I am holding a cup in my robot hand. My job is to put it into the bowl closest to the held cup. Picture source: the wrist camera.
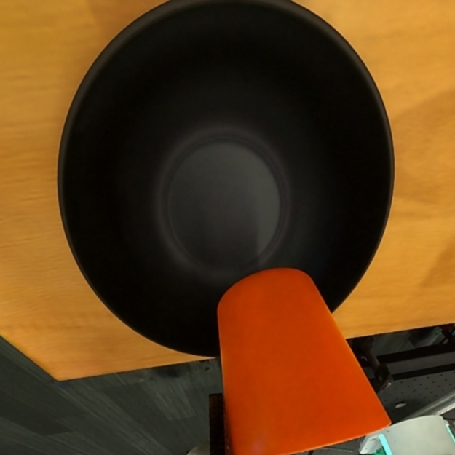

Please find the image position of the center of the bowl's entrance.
[237, 265]
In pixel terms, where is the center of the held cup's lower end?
[263, 298]
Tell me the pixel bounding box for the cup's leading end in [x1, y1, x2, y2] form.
[218, 265, 308, 321]
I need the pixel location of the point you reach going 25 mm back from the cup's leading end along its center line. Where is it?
[274, 336]
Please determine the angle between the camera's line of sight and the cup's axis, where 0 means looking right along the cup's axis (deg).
60
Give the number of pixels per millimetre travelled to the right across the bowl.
1.7
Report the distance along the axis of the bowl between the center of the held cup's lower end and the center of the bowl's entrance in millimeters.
16.3 mm
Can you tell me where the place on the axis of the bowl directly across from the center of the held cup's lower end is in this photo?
[242, 282]
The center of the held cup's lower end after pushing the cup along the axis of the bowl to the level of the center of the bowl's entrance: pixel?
[258, 281]
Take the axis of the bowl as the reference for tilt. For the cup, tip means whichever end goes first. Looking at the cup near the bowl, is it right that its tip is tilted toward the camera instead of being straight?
Yes
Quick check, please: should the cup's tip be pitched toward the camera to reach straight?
No
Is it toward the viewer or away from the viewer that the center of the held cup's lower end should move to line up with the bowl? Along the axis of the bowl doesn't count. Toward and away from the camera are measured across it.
toward
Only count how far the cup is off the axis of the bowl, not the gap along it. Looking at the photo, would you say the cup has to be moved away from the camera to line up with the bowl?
No
